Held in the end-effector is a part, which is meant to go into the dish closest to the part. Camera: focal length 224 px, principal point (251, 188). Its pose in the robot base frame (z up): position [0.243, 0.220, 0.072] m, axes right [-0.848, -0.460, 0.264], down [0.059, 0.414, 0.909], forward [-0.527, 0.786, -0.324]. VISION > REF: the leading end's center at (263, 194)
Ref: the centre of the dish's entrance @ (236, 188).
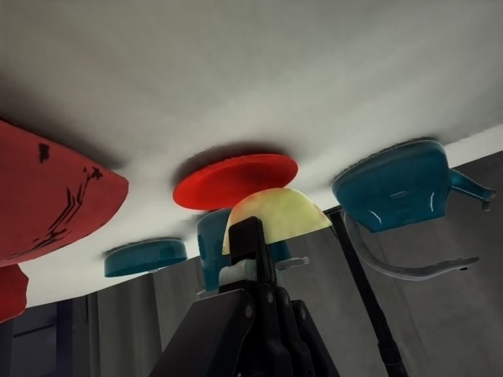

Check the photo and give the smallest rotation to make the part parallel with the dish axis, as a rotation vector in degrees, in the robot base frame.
[6, 3, 0]
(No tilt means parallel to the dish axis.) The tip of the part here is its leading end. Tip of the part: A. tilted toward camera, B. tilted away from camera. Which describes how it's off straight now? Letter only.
A
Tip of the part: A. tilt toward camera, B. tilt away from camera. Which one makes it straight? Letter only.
B
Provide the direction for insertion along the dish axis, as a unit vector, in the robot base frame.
[0.00, 0.00, -1.00]
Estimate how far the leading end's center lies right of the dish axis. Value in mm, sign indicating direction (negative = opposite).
19
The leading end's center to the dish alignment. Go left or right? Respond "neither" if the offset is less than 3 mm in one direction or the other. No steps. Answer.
left
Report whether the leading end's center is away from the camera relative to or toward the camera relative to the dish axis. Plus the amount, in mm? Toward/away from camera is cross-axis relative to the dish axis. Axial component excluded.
Unclear from this view: somewhere between 3 mm toward and 7 mm away. I'd look again from closer, or from another side.
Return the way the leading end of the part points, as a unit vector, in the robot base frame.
[0.05, -0.10, -0.99]
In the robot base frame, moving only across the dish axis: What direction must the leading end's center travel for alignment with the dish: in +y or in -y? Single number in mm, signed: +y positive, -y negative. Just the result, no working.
12
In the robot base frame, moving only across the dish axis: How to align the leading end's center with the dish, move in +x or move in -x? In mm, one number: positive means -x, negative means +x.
-15
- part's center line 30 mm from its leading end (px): (274, 232)
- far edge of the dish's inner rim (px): (242, 202)
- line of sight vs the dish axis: 70 deg
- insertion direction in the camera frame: [-0.26, -0.91, 0.32]
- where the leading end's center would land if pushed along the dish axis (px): (259, 180)
